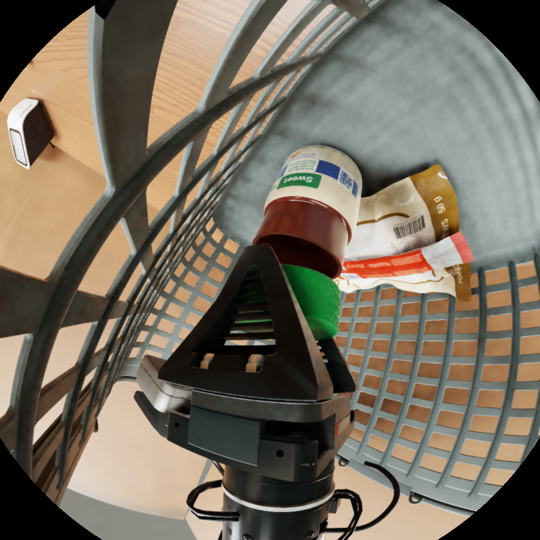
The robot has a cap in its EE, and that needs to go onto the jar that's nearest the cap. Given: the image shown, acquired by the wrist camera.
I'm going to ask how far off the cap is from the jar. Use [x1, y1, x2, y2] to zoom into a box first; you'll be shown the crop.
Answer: [190, 150, 390, 350]
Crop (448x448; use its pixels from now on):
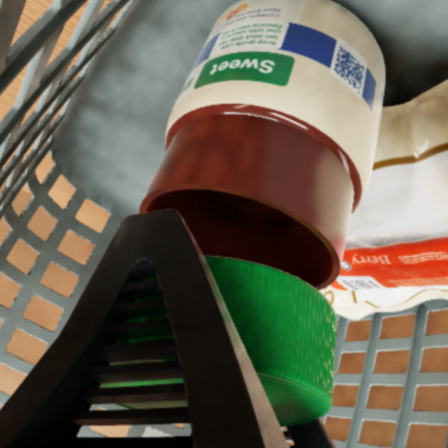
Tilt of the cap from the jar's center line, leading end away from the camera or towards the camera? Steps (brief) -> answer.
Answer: Leading end at [214, 317]
10 mm back along its center line: [210, 350]
If it were straight, that would be at [202, 350]
The difference has a component of 1.1 px towards the camera
At about 0.79 px/mm, that's 1.1 / 0.79 = 1.4 mm
Its tail end leans asin(1.4 / 10) = 8° that way, so its leading end points away from the camera
Answer: Away
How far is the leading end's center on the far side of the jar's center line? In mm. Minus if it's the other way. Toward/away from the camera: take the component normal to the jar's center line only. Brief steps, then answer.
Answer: Leading end at [214, 317], jar at [236, 248]
Gap along the axis ≈ 18.6 mm
Pushed straight on, it lands at [235, 259]
Its miss has a component of 11.5 px away from the camera
Scale that way ≈ 1.43 px/mm
Offset = 11.5 / 1.43 = 8.0 mm
Answer: 8.0
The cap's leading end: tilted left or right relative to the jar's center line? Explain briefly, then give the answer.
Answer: Leading end at [214, 317]
10 mm back along its center line: [210, 350]
If it were straight, that would be at [202, 350]
The difference has a component of 7.5 px right
At about 3.66 px/mm, that's 7.5 / 3.66 = 2.0 mm
Its tail end leans asin(2.0 / 10) = 12° that way, so its leading end points left
Answer: Left
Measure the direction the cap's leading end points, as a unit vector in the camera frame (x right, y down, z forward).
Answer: [0.14, -0.86, 0.48]
